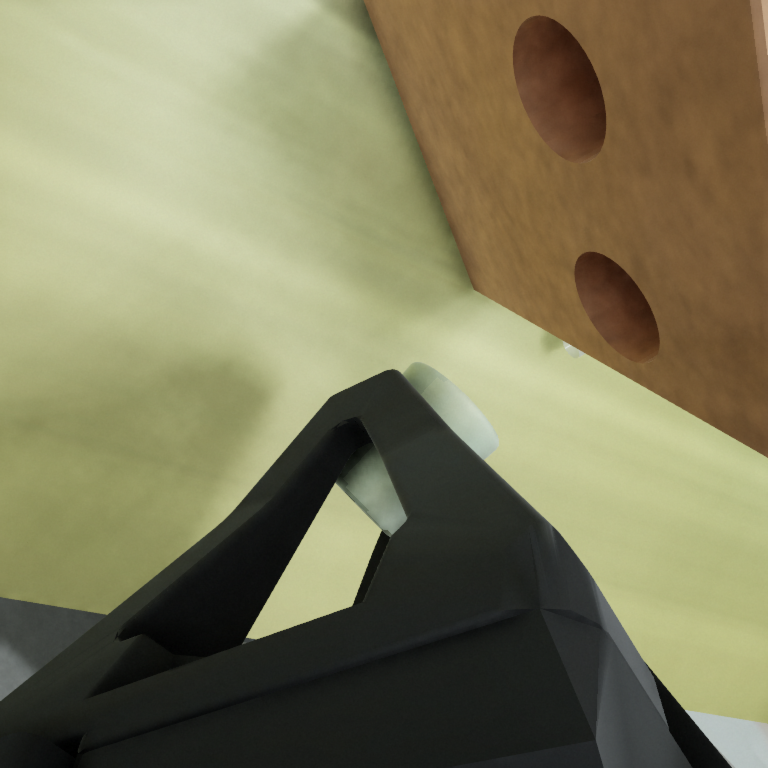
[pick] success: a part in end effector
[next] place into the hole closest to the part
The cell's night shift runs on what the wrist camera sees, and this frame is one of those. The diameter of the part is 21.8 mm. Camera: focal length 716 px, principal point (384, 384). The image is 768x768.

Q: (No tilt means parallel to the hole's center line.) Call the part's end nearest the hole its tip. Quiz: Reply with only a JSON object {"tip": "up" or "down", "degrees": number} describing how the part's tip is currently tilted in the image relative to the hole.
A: {"tip": "up", "degrees": 14}
